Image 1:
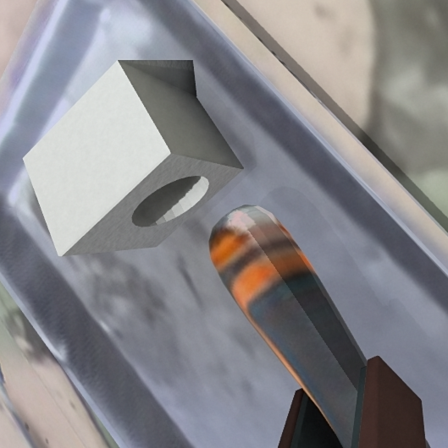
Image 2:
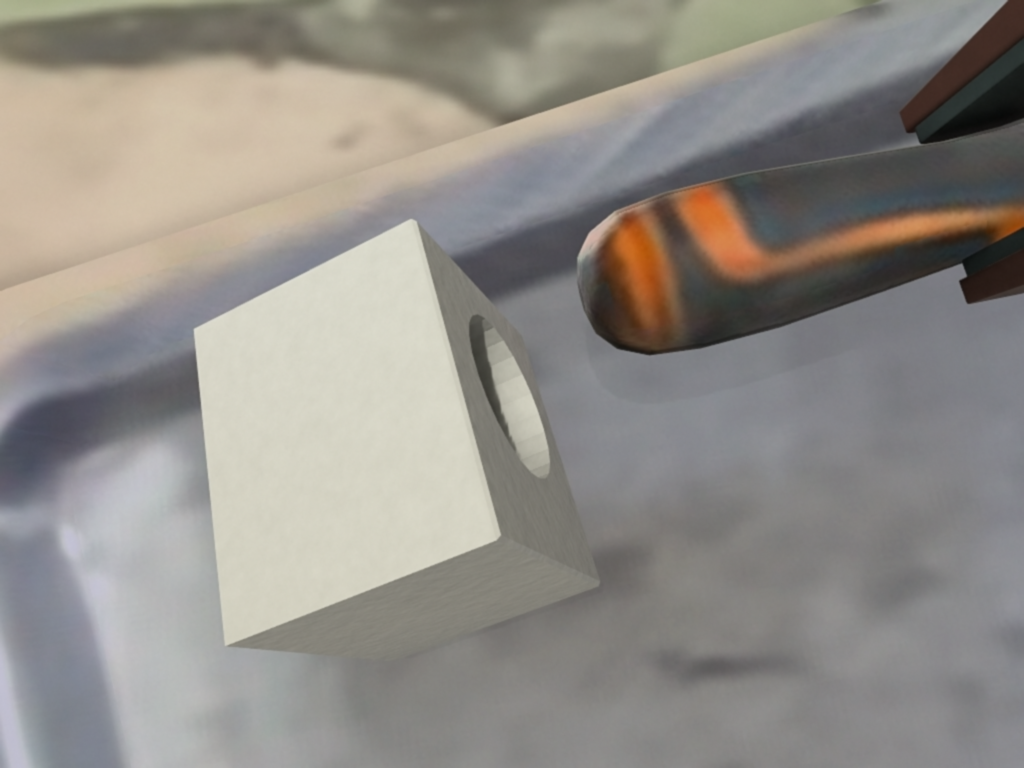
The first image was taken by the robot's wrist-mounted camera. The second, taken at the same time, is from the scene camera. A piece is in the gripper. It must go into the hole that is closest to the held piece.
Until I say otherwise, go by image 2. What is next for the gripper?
Tilt the piece's back end 10 degrees toward the top of the picture and 11 degrees nearer to the camera, pivoting on its leading end. Shift the piece 11 mm toward the bottom of the picture and 10 mm nearer to the camera. Then push it straight in.

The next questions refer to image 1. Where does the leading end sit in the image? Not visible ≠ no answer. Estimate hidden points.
(227, 214)

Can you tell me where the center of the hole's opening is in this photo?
(172, 201)

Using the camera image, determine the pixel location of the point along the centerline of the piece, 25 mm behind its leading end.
(268, 274)

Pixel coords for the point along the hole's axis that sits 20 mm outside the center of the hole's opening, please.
(197, 248)

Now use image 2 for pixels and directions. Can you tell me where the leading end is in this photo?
(581, 296)

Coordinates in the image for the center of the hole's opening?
(511, 395)

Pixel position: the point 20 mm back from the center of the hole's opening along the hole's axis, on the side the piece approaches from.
(620, 348)

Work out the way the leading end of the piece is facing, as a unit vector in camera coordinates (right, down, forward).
[-0.97, 0.24, 0.04]

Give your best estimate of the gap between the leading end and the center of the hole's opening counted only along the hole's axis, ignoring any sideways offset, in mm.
16 mm

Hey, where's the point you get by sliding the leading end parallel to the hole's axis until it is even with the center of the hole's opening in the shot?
(498, 334)

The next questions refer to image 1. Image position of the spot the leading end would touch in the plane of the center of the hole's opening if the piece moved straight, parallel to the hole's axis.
(205, 178)

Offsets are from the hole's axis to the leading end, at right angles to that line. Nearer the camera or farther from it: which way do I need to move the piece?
Farther from it.

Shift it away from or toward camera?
Away
